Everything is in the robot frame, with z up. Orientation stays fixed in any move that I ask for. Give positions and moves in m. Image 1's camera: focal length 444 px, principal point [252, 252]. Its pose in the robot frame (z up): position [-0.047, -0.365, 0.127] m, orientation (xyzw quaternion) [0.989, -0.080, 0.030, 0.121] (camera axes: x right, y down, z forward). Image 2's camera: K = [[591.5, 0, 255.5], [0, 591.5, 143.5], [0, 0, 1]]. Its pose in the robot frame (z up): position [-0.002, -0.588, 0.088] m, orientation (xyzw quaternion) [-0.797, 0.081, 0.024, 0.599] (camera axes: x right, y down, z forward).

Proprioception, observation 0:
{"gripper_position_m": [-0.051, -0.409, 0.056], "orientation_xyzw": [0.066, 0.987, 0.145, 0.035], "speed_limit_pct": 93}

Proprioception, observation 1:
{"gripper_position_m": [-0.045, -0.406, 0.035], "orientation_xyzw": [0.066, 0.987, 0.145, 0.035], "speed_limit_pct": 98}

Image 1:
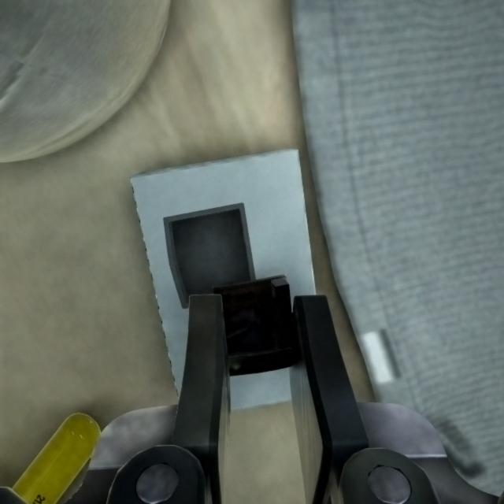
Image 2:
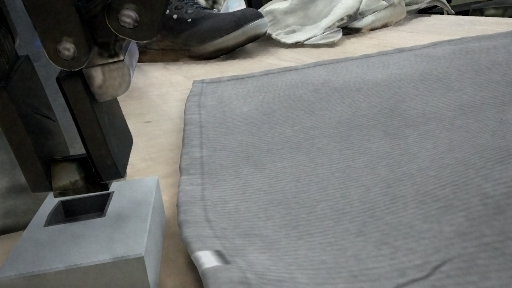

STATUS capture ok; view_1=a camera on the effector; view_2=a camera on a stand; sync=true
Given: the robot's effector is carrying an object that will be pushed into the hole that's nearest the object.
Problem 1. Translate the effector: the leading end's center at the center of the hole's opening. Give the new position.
[-0.053, -0.392, 0.022]
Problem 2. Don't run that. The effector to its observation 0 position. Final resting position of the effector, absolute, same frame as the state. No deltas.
[-0.051, -0.409, 0.056]
